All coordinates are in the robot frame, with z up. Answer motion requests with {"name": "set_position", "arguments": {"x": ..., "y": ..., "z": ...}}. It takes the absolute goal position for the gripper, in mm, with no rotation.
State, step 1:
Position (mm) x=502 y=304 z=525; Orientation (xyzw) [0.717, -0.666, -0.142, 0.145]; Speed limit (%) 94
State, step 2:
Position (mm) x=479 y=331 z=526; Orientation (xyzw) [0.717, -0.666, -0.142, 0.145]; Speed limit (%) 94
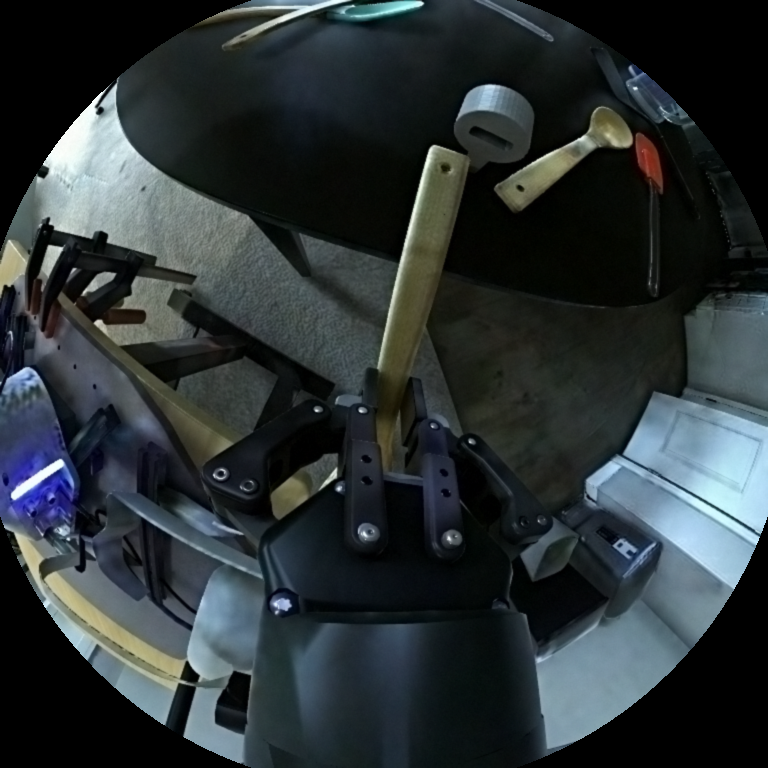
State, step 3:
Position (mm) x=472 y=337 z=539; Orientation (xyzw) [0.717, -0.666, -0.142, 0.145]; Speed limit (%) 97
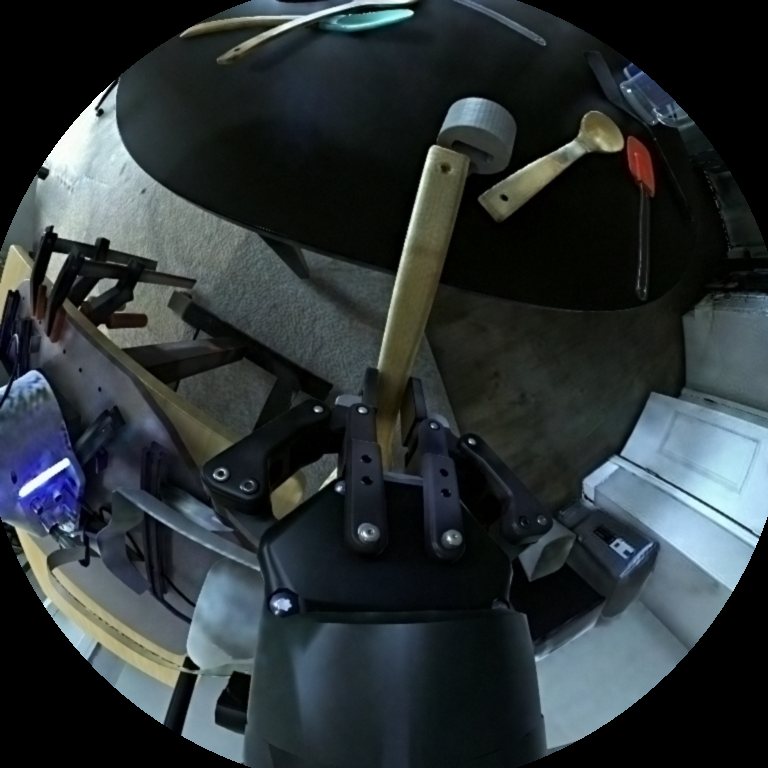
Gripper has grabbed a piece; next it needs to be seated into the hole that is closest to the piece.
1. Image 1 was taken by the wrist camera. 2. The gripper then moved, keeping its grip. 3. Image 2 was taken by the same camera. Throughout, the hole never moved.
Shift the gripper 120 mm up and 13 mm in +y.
{"name": "set_position", "arguments": {"x": 472, "y": 350, "z": 659}}

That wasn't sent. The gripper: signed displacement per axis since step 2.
x=-7 y=6 z=13
